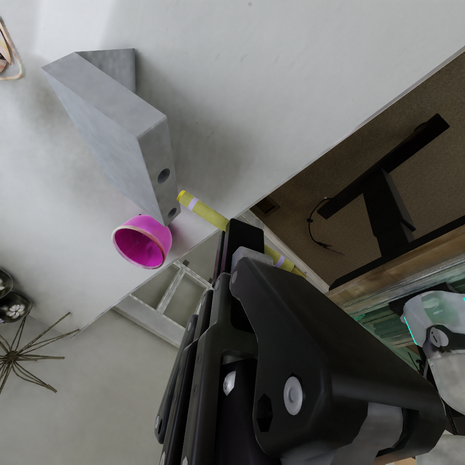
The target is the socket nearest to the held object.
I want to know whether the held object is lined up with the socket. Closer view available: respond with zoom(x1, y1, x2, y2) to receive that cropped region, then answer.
zoom(130, 150, 230, 250)
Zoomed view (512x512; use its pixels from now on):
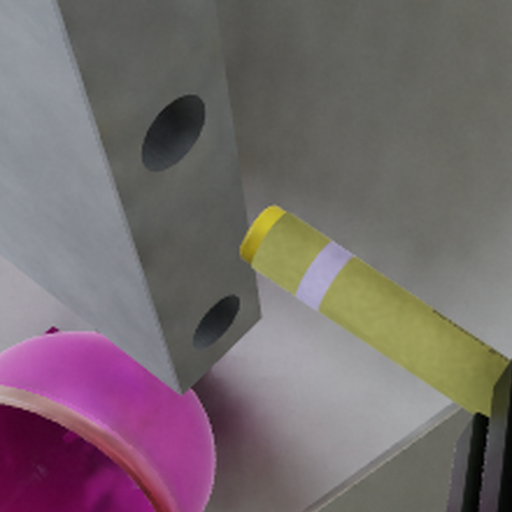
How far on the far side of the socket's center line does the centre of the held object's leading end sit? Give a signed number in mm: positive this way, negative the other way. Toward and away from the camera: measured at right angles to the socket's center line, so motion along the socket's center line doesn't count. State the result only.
2.4
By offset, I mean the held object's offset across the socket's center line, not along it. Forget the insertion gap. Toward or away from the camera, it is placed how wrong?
Too far away from the camera
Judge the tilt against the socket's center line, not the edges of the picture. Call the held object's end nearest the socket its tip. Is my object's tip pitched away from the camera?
No.
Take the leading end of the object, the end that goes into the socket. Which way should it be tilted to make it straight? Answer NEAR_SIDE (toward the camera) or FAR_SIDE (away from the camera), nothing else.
FAR_SIDE
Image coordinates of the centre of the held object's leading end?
x=256, y=230
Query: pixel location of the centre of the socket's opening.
x=174, y=133
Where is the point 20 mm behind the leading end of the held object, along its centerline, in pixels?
x=400, y=326
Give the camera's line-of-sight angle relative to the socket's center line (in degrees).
61
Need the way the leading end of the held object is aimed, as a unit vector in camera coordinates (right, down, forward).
[-0.83, -0.56, -0.05]
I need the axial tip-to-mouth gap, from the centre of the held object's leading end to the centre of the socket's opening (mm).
14.0
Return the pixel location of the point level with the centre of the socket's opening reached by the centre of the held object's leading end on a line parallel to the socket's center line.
x=165, y=162
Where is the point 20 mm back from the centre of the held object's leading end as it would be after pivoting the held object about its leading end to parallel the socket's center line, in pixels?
x=389, y=330
